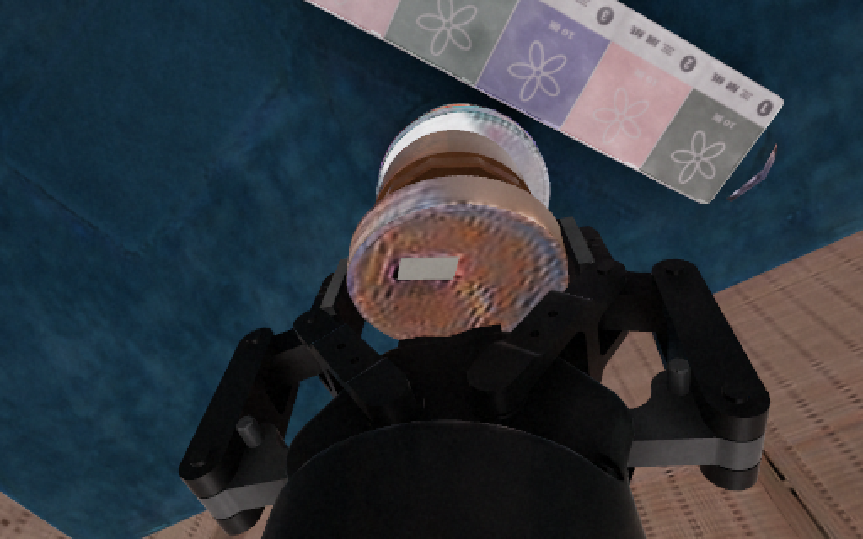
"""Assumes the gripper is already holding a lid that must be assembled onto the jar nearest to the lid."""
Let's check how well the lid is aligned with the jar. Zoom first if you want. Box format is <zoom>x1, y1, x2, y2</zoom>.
<zoom>260, 50, 670, 460</zoom>
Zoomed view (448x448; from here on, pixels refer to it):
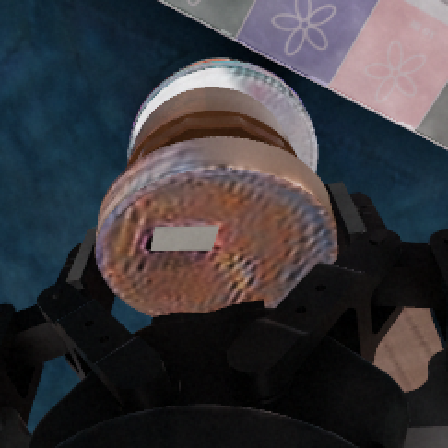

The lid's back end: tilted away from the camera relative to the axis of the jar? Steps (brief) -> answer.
If it were straight, the lid would be seen about 26° from end-on
It's seen about 47° from end-on
Its back end leans 47 - 26 = 21° away from the camera, so its leading end points towards the camera
Final answer: yes

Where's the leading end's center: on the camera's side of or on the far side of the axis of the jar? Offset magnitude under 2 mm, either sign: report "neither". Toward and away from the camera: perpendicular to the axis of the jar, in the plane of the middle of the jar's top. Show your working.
Leading end at (214, 230), jar at (214, 215)
Gap along the axis ≈ 22.6 mm
Pushed straight on, it lands at (212, 205)
Its miss has a component of 9.9 px towards the camera
Scale that way ≈ 2.27 px/mm
Offset = 9.9 / 2.27 = 4.4 mm
Final answer: camera's side

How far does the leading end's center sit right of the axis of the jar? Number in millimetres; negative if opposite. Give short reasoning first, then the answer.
Leading end at (214, 230), jar at (214, 215)
Gap along the axis ≈ 22.6 mm
Pushed straight on, it lands at (212, 205)
Its miss has a component of 1.0 px left
Scale that way ≈ 2.48 px/mm
Offset = 1.0 / 2.48 = 0.4 mm
Final answer: -0.4
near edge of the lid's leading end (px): (206, 136)
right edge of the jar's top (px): (309, 207)
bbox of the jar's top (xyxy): [121, 123, 307, 293]
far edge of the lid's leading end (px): (220, 297)
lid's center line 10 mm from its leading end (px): (215, 250)
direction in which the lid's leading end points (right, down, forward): [-0.01, -0.74, 0.67]
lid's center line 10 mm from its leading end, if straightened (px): (215, 242)
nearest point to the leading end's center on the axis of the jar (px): (216, 240)
